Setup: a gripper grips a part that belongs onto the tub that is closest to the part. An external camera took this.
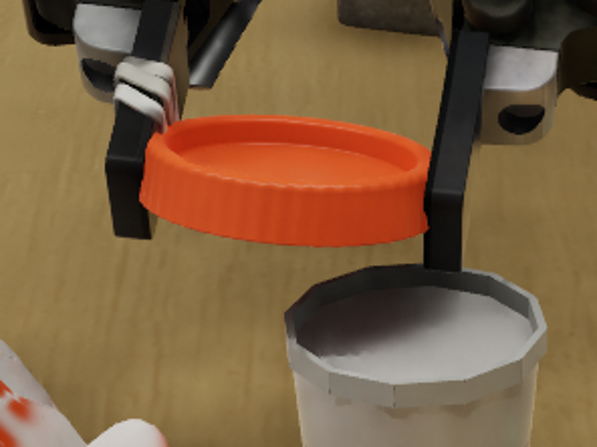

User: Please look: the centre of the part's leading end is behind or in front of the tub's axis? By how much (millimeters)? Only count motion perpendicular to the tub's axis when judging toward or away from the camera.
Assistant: behind, 11 mm
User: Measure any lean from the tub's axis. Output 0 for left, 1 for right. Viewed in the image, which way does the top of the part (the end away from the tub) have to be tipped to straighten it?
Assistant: 0
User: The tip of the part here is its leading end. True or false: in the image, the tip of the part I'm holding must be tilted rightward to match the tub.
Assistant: True
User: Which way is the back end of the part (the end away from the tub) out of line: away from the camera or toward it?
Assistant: Away from the camera
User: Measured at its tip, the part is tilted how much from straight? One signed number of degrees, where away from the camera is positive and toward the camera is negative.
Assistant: -10.2°
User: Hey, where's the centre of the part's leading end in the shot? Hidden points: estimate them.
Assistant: (288, 205)
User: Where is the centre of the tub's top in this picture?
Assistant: (414, 320)
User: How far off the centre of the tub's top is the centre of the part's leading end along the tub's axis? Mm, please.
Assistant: 17 mm
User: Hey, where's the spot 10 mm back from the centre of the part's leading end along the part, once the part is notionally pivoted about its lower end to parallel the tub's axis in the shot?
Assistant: (286, 152)
